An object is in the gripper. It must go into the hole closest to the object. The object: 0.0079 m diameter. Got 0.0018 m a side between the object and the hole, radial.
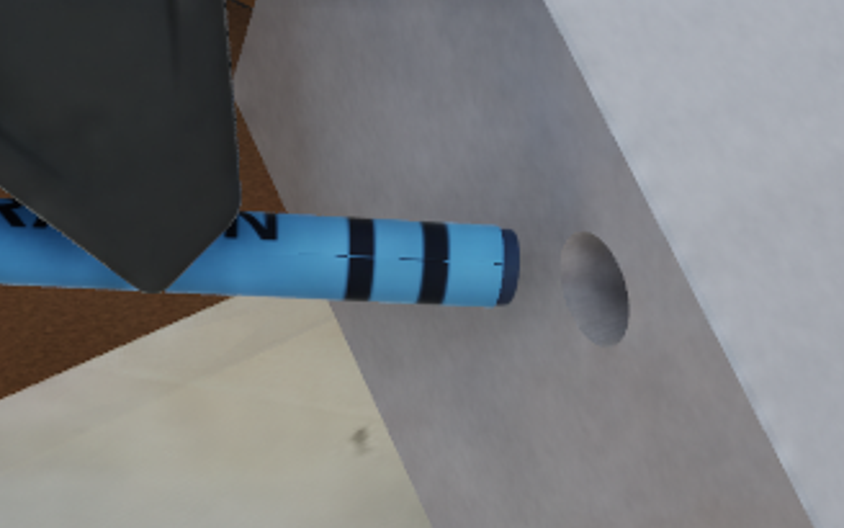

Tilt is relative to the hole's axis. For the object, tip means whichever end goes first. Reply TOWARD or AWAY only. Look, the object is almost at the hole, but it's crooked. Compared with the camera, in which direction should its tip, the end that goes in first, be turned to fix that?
AWAY

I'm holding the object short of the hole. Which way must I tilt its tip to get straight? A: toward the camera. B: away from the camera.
B

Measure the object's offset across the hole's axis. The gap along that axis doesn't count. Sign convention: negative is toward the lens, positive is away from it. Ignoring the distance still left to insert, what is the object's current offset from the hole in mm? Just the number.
2.8

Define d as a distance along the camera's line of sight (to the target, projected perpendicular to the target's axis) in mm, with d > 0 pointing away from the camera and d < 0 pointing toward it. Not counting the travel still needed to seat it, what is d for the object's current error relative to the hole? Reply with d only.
2.8

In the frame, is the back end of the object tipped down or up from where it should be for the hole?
up

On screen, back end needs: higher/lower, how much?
Lower, 20°

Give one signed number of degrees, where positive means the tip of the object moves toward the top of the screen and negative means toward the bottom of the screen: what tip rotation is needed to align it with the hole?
20

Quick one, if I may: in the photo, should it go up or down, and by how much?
Down, 4.4 mm

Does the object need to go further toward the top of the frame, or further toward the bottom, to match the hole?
Further toward the bottom

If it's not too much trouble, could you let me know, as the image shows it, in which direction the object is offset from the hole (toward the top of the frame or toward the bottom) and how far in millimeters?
Toward the top of the frame, 4.4 mm
